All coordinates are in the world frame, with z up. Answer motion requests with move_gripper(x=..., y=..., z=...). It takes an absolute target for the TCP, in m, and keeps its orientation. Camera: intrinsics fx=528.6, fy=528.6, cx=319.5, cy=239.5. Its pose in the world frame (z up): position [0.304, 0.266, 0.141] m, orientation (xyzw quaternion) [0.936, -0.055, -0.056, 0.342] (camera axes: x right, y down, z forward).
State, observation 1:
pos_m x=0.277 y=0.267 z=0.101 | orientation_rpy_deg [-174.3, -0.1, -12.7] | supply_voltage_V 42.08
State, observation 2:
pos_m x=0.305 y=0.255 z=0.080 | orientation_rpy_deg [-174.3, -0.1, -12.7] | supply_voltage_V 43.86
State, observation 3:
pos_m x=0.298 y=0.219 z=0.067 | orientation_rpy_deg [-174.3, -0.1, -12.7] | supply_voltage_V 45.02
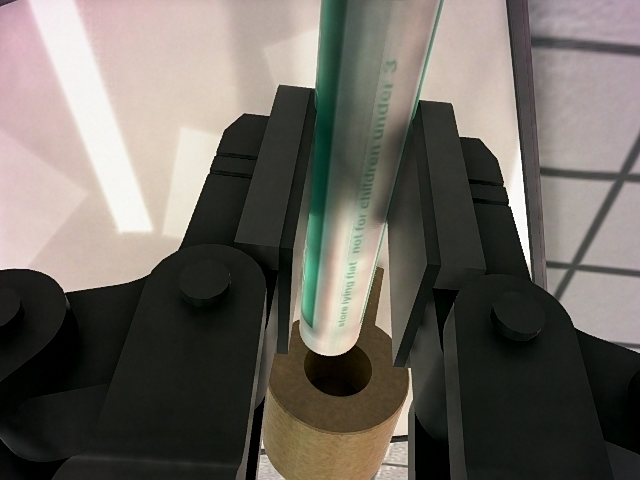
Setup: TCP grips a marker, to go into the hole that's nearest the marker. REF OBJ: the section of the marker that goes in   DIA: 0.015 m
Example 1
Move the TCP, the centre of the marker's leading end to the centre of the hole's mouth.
move_gripper(x=0.298, y=0.201, z=0.065)
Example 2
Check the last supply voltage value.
45.02 V
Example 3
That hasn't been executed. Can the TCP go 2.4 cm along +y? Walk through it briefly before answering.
Now at x=0.298 y=0.219 z=0.067
Move by x=0.000 y=0.024 z=0.000
x: 0.298 + 0.000 = 0.298
y: 0.219 + 0.024 = 0.243
z: 0.067 + 0.000 = 0.067
=> move_gripper(x=0.298, y=0.243, z=0.067)
